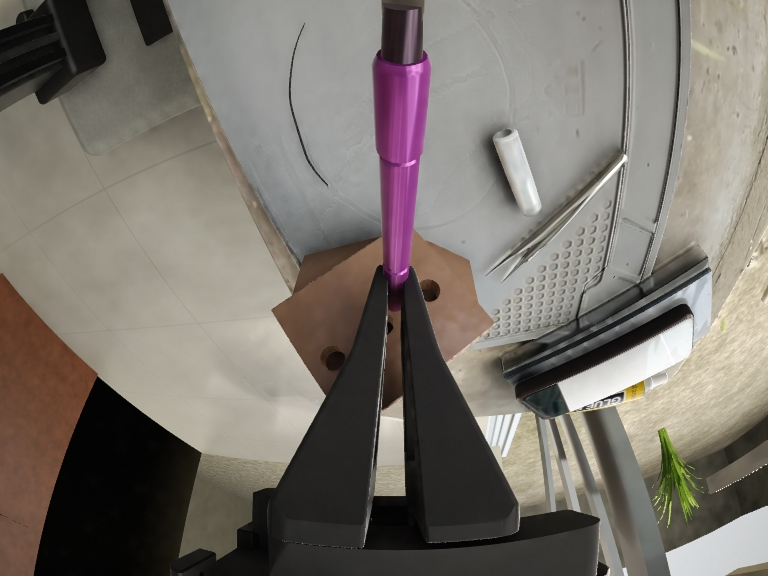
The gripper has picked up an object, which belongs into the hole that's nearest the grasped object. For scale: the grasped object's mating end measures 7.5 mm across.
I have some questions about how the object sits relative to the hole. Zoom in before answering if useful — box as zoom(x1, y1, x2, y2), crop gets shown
zoom(340, 250, 440, 350)
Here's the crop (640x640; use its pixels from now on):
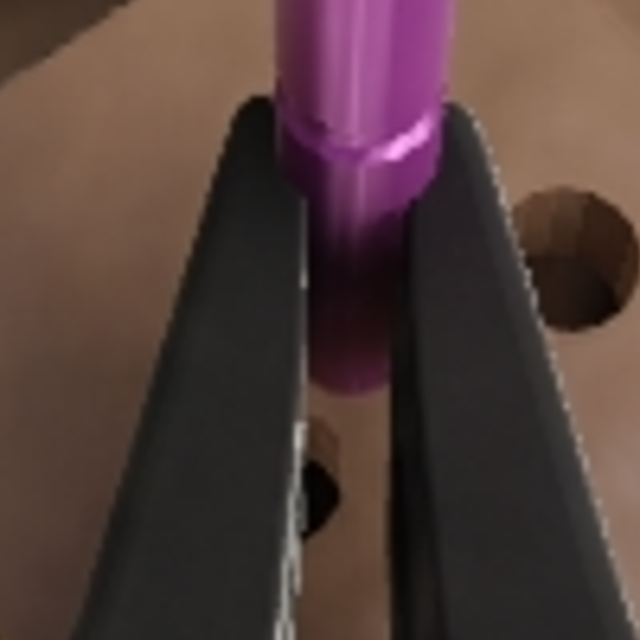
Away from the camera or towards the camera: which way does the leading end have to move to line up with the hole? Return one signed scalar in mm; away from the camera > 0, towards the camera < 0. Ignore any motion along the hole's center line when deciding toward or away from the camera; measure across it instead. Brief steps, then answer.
Leading end at (350, 350), hole at (266, 472)
Gap along the axis ≈ 11.4 mm
Pushed straight in, it lands at (350, 407)
Its miss has a component of 59.8 px away from the camera
Scale that way ≈ 15.65 px/mm
Offset = 59.8 / 15.65 = 3.8 mm
Final answer: -3.8
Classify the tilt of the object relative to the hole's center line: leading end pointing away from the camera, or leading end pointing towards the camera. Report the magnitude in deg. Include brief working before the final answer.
Leading end at (350, 350)
30 mm back along its center line: (359, 103)
If it were straight, that would be at (351, 138)
The difference has a component of 35.3 px away from the camera
At about 20.56 px/mm, that's 35.3 / 20.56 = 1.7 mm
Its rear end leans asin(1.7 / 30) = 3° that way, so its leading end points towards the camera
Final answer: towards, 3 degrees
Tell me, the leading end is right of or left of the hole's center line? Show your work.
Leading end at (350, 350), hole at (266, 472)
Gap along the axis ≈ 11.4 mm
Pushed straight in, it lands at (350, 407)
Its miss has a component of 87.4 px right
Scale that way ≈ 16.3 px/mm
Offset = 87.4 / 16.3 = 5.4 mm
Final answer: right
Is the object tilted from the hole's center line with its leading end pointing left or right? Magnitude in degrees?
left, 1 degree
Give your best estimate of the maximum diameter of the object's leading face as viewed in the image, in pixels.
126 px
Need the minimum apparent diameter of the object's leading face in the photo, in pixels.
115 px
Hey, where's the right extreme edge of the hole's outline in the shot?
(347, 467)
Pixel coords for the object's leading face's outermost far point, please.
(346, 292)
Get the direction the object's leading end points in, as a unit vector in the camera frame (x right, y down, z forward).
[0.02, 0.41, 0.91]
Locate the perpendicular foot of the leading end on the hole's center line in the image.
(259, 420)
